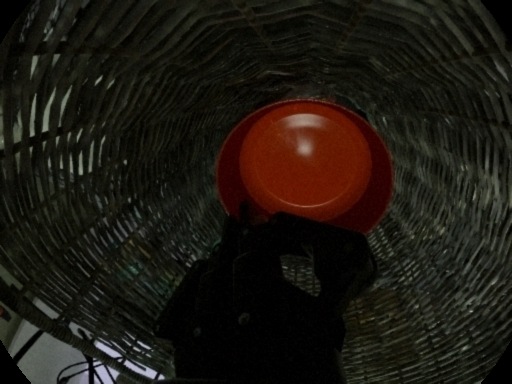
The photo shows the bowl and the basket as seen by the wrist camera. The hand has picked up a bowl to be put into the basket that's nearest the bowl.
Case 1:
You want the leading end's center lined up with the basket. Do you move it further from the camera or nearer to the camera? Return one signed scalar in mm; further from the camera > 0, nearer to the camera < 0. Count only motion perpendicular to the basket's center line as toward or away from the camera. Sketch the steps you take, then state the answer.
Leading end at (305,164), basket at (305,190)
Gap along the axis ≈ 6.8 mm
Pushed straight in, it lands at (305,160)
Its miss has a component of 30.4 px nearer to the camera
Scale that way ≈ 0.96 px/mm
Offset = 30.4 / 0.96 = 31.7 mm
Final answer: +31.7
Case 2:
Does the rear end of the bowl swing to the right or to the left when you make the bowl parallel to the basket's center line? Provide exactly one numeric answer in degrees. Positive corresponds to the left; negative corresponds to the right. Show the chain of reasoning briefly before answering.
Leading end at (305,164)
30 mm back along its center line: (304,183)
If it were straight, that would be at (305,185)
The difference has a component of 0.6 px to the left
At about 1.44 px/mm, that's 0.6 / 1.44 = 0.4 mm
Its rear end leans asin(0.4 / 30) = 1° that way, so its leading end points to the right
Final answer: -1
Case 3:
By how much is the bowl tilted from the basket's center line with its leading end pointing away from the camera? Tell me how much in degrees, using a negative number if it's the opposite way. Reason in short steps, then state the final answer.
If it were straight, the bowl would be seen about 29° from end-on
It's seen about 26° from end-on
Its rear end leans 29 - 26 = 3° nearer to the camera, so its leading end points further from the camera
Final answer: +3
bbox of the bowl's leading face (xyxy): [250, 107, 360, 208]
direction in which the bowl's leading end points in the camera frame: [0.23, -0.55, 0.80]
